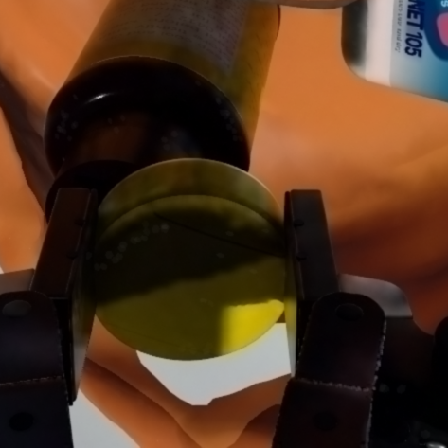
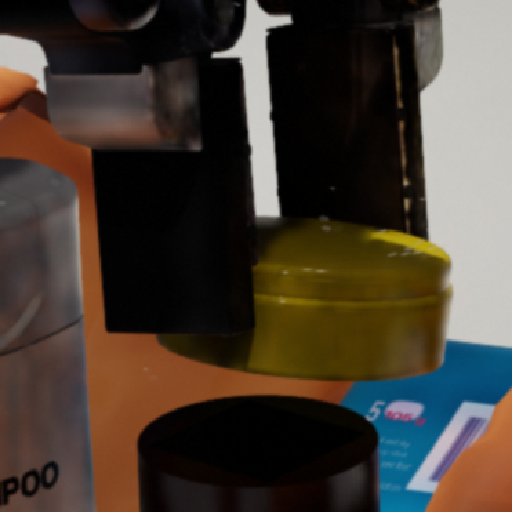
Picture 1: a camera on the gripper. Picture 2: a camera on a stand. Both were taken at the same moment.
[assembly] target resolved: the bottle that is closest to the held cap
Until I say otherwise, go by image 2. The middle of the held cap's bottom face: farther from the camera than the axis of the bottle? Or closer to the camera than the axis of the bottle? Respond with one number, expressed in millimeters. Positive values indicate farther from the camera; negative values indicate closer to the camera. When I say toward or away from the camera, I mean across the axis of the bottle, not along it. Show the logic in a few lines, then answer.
Image 2: leading end at [299, 348], bottle at [257, 439]
Image 1: leading end at [189, 237], bottle at [118, 222]
Let g be the gap along the axis, d the offset away from image 2's camera, and s the offset to the right in image 2
s ≈ 6.1 mm
In image 2 it looks 12.5 mm out along the axis: 0.92 g + 0.38 d = 12.5
In image 1 it looks -2.0 mm out along the axis: 0.67 g - 0.58 d + 0.46 s = -2.0
Solving: g = 6.9 mm, d = 16.2 mm
=> +16.2
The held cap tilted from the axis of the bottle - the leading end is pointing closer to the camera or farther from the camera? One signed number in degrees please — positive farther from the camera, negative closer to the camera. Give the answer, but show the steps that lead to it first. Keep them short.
If it were straight, the held cap would be seen about 69° from end-on
It's seen about 78° from end-on
Its back end leans 78 - 69 = 9° farther from the camera, so its leading end points closer to the camera
=> -9
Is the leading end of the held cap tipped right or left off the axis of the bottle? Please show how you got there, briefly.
Leading end at [299, 348]
10 mm back along its center line: [305, 277]
If it were straight, that would be at [298, 280]
The difference has a component of 7.8 px right
At about 7.26 px/mm, that's 7.8 / 7.26 = 1.1 mm
Its back end leans asin(1.1 / 10) = 6° that way, so its leading end points left
=> left
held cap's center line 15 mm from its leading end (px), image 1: [190, 289]
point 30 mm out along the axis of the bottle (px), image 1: [80, 324]
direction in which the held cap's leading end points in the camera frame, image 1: [-0.05, -0.46, 0.89]
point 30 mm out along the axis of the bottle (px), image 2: [252, 231]
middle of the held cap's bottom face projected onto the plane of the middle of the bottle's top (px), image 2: [300, 394]
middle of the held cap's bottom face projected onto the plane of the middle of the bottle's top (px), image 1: [195, 215]
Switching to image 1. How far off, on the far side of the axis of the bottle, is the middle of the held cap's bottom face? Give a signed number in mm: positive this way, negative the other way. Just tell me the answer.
-8.2
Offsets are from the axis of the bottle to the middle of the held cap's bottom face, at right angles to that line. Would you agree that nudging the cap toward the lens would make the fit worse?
Yes
